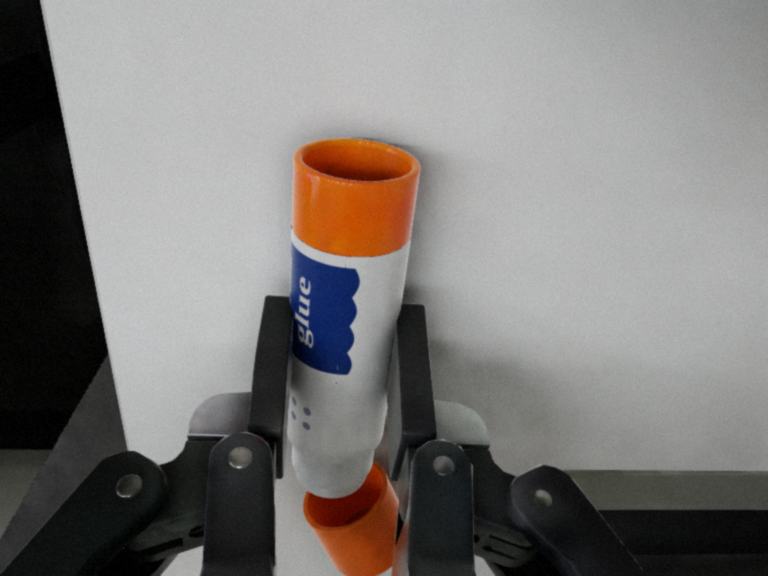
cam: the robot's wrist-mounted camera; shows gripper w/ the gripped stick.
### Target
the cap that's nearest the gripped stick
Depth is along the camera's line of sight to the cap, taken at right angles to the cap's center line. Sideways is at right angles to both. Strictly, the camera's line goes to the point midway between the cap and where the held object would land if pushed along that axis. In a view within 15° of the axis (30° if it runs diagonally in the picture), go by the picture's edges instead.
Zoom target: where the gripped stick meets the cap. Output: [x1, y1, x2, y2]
[70, 146, 500, 576]
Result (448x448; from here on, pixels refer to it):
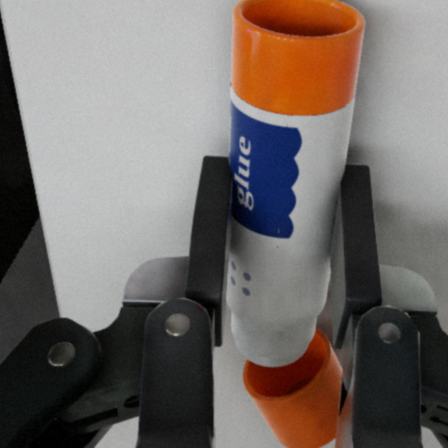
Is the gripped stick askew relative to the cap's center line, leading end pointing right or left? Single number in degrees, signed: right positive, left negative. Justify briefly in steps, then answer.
Leading end at (272, 336)
50 mm back along its center line: (284, 193)
If it were straight, that would be at (198, 198)
The difference has a component of 76.6 px right
At about 4.16 px/mm, that's 76.6 / 4.16 = 18.4 mm
Its back end leans asin(18.4 / 50) = 22° that way, so its leading end points left
=> -22
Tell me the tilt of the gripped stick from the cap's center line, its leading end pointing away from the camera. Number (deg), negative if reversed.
+12
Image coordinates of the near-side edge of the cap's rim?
(301, 388)
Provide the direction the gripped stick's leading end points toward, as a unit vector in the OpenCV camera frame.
[-0.10, 0.84, 0.53]
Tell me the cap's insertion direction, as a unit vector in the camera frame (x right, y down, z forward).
[0.32, 0.82, 0.48]
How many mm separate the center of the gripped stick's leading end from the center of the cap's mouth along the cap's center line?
10.7 mm
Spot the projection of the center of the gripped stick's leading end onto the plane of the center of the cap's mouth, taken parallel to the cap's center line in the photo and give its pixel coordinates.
(285, 361)
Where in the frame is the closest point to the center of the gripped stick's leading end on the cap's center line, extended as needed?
(272, 336)
